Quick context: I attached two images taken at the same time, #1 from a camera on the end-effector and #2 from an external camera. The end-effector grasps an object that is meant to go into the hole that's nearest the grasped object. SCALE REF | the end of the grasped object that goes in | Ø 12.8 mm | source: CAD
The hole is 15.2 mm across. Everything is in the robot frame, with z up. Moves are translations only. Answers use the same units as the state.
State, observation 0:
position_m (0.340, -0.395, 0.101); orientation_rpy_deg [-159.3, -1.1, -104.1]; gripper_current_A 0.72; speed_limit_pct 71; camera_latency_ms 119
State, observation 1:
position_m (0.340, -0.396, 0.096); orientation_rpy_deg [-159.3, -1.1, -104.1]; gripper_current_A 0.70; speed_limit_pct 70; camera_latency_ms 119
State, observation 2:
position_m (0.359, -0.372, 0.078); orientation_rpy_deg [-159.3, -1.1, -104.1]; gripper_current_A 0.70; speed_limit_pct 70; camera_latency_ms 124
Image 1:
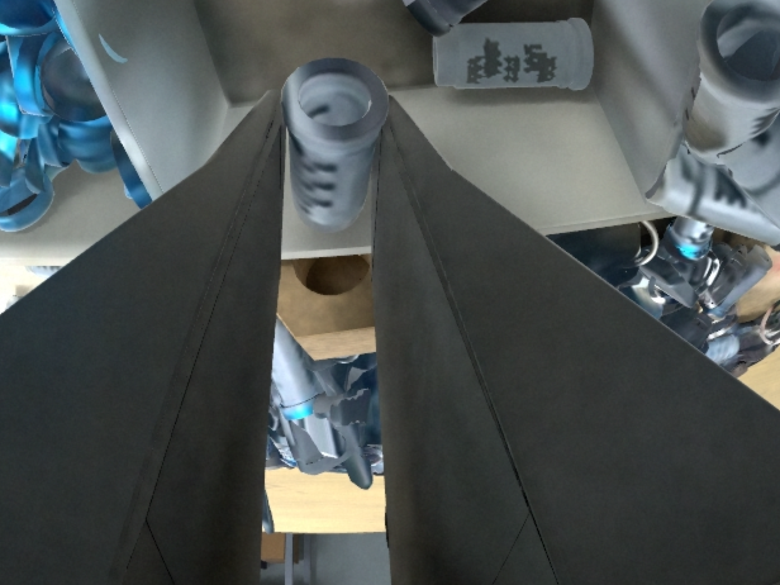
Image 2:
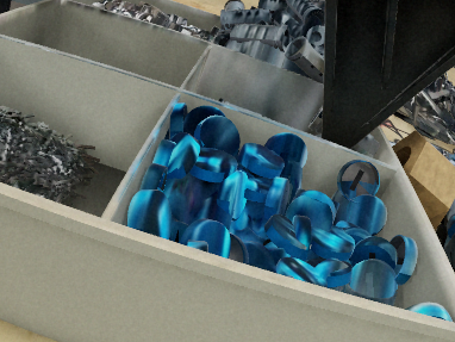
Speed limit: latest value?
70%
